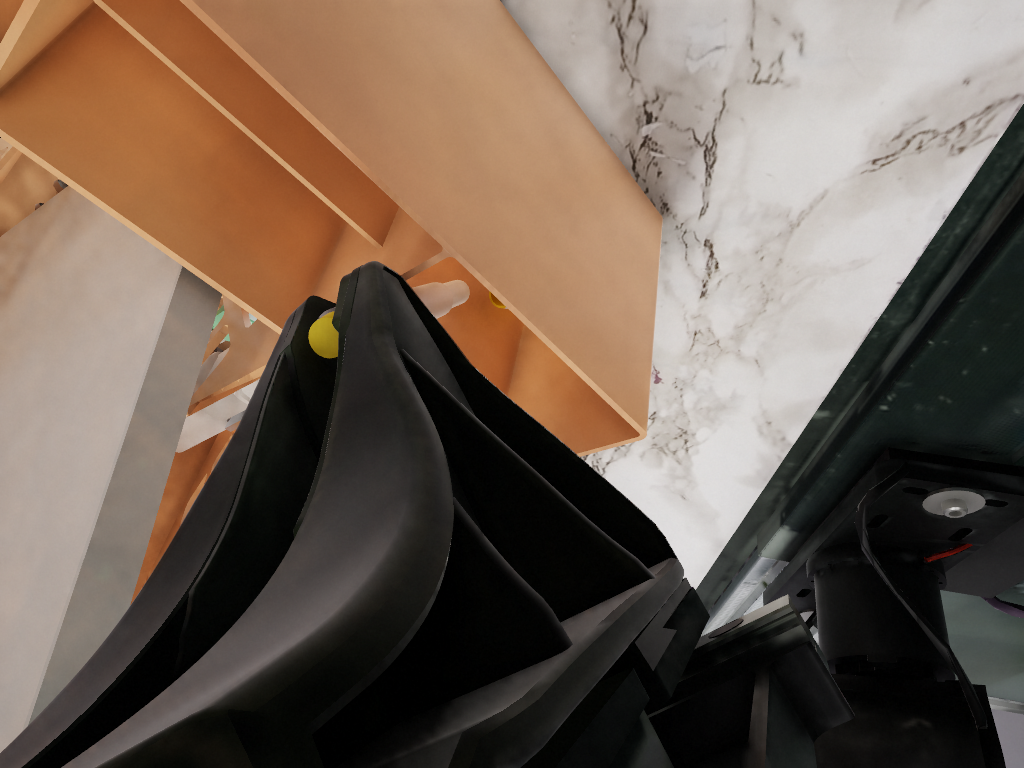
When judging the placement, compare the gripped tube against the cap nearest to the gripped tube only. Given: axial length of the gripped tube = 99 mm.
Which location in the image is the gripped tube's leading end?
[457, 292]

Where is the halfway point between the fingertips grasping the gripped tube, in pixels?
[319, 279]

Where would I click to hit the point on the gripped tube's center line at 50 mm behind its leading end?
[410, 308]

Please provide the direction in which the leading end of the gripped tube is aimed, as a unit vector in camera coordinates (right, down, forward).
[0.15, -0.21, 0.97]

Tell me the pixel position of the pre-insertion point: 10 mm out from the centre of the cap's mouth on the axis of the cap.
[488, 293]

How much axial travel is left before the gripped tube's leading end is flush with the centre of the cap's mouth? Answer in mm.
25.1 mm

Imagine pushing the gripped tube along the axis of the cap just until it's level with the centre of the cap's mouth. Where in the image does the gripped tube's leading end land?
[493, 292]

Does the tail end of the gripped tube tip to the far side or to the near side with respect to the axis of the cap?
near side

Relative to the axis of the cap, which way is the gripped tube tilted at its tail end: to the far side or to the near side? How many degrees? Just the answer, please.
near side, 16 degrees

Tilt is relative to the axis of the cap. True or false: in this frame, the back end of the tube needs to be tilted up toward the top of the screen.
True

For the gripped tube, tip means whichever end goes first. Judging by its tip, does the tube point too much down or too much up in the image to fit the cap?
up

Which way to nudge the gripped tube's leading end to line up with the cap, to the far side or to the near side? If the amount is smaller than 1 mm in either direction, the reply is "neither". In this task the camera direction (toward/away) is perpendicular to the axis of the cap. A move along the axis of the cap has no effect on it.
near side

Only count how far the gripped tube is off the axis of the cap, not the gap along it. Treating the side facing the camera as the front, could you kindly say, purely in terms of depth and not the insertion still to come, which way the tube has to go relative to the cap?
Toward the front

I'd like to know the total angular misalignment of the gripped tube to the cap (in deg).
16 degrees

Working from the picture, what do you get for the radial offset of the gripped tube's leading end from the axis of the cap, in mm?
3.3 mm
